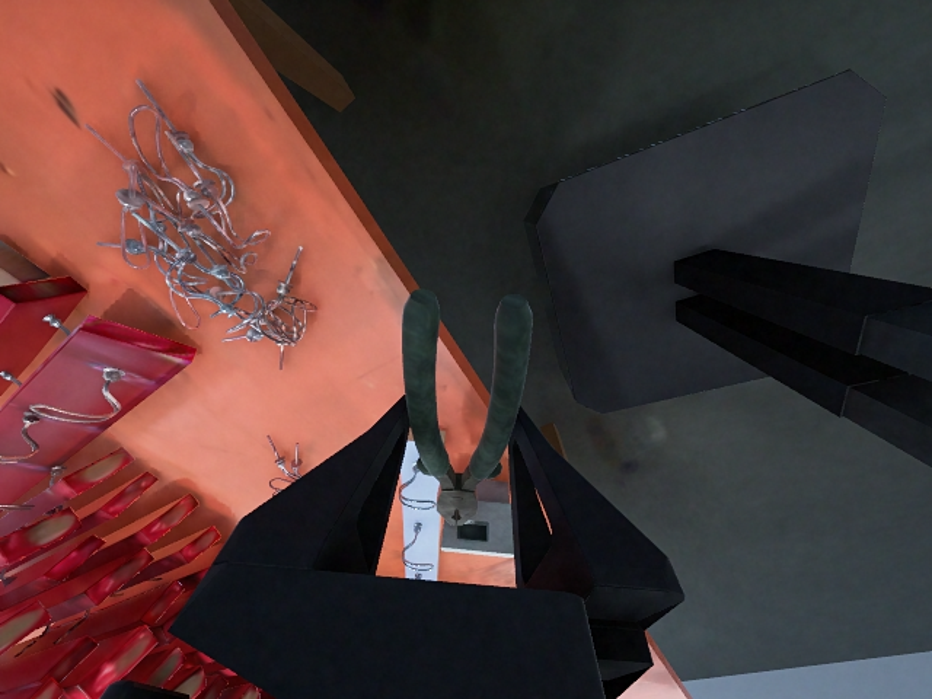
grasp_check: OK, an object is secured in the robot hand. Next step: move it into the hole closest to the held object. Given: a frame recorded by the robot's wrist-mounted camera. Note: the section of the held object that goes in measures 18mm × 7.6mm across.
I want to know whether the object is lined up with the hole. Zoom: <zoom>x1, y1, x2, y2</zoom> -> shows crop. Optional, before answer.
<zoom>380, 440, 530, 590</zoom>
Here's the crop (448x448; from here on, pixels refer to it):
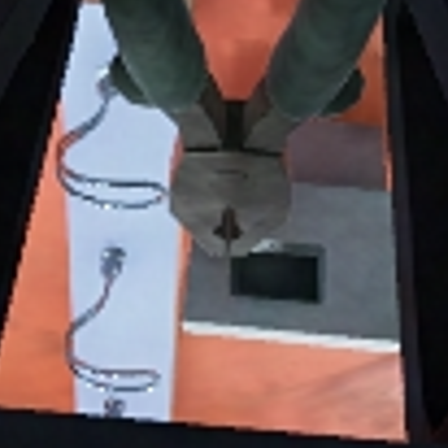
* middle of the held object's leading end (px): (227,244)
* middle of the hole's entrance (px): (277,270)
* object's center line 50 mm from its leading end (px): (233,138)
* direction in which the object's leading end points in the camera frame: [-0.05, 0.78, 0.62]
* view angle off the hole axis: 9 degrees
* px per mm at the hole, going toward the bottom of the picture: 4.9

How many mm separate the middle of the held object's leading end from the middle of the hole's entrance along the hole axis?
Unclear when looking along the axis: roughly 0 to 20 mm. A look from the side would settle it.
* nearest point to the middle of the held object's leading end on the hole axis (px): (281,260)
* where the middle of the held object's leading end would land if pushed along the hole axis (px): (226,255)
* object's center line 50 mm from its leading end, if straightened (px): (231,194)

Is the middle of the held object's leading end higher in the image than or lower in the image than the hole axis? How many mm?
higher, 3 mm

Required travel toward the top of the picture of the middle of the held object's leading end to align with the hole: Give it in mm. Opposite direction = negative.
-3

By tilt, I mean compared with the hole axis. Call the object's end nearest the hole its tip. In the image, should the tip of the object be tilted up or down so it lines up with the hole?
up

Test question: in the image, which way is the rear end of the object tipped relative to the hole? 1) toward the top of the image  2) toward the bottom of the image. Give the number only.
1
